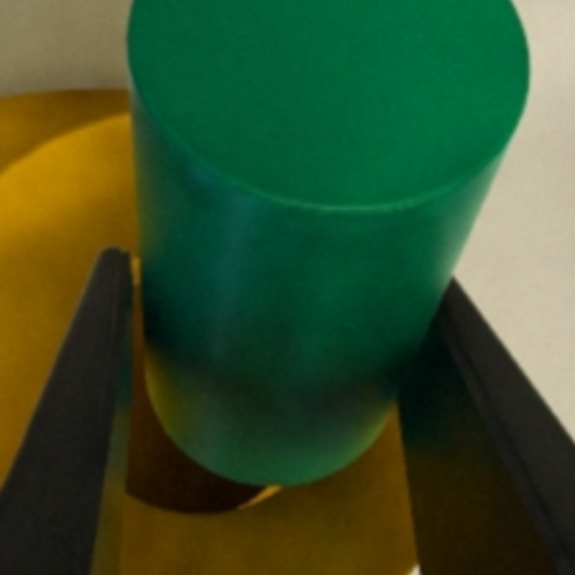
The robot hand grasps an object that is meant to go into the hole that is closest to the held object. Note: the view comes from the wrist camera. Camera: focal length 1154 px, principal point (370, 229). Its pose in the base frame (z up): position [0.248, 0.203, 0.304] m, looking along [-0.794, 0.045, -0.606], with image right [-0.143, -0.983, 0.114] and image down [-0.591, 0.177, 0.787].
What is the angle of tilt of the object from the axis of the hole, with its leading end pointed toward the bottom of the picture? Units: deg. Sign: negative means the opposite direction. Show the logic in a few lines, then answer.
Leading end at (274, 364)
50 mm back along its center line: (319, 114)
If it were straight, that would be at (403, 250)
The difference has a component of 135.1 px toward the top of the picture
At about 12.11 px/mm, that's 135.1 / 12.11 = 11.2 mm
Its rear end leans asin(11.2 / 50) = 13° that way, so its leading end points toward the bottom of the picture
Final answer: +13

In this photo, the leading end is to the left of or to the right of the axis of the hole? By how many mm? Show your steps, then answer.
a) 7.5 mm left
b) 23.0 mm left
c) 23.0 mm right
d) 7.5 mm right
Leading end at (274, 364), hole at (203, 374)
Gap along the axis ≈ 4.8 mm
Pushed straight in, it lands at (266, 371)
Its miss has a component of 62.5 px to the right
Scale that way ≈ 8.33 px/mm
Offset = 62.5 / 8.33 = 7.5 mm
Final answer: d

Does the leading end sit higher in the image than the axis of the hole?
yes

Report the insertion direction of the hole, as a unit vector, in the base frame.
[-0.86, 0.36, -0.37]

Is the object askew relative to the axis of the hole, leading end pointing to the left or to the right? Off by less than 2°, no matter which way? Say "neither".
right

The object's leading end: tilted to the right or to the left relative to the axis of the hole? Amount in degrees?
right, 7°

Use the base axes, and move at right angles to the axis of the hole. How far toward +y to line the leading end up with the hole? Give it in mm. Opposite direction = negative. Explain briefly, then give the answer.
Move to the right ≈ -7.5 mm, along [-0.39, -0.92, 0.01]
Move toward the bottom of the picture ≈ 0.7 mm, along [-0.33, 0.16, 0.93]
y: -7.5 × -0.92 + 0.7 × 0.16 = 7.0 mm
Final answer: +7.0

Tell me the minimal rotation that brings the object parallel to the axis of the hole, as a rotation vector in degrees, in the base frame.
[-3, -13, -7]

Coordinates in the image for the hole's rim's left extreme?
(62, 367)

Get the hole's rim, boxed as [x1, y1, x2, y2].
[63, 243, 335, 514]

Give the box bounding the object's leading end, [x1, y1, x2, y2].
[145, 254, 397, 488]

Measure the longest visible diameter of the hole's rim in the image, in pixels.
273 px

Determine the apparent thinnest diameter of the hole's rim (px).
269 px

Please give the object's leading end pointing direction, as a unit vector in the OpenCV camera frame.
[-0.14, 0.50, 0.86]

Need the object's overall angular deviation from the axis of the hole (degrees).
15°
